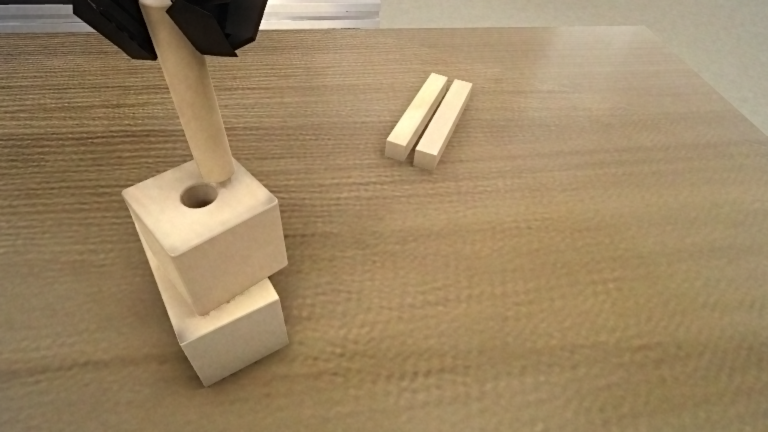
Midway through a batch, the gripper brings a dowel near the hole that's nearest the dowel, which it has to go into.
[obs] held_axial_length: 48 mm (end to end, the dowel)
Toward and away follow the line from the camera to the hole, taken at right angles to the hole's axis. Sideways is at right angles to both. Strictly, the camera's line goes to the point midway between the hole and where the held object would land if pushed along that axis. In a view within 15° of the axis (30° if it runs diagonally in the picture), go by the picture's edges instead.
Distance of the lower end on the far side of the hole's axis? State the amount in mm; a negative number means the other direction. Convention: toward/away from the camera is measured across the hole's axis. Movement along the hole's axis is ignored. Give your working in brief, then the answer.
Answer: Lower end at (217, 171), hole at (198, 194)
Gap along the axis ≈ 2.2 mm
Pushed straight in, it lands at (219, 177)
Its miss has a component of 11.0 px to the far side
Scale that way ≈ 2.5 px/mm
Offset = 11.0 / 2.5 = 4.4 mm
So: 4.4
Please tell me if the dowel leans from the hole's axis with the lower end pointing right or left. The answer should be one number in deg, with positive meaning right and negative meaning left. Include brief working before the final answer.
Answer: Lower end at (217, 171)
30 mm back along its center line: (187, 74)
If it were straight, that would be at (189, 72)
The difference has a component of 2.0 px left
At about 4.72 px/mm, that's 2.0 / 4.72 = 0.4 mm
Its tail end leans asin(0.4 / 30) = 1° that way, so its lower end points right
So: 1
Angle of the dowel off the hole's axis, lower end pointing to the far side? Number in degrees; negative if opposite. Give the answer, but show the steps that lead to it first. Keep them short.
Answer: If it were straight, the dowel would be seen about 49° from end-on
It's seen about 49° from end-on
Its tail end leans 49 - 49 = 0°
So: 0
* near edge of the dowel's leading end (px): (221, 183)
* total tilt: 1°
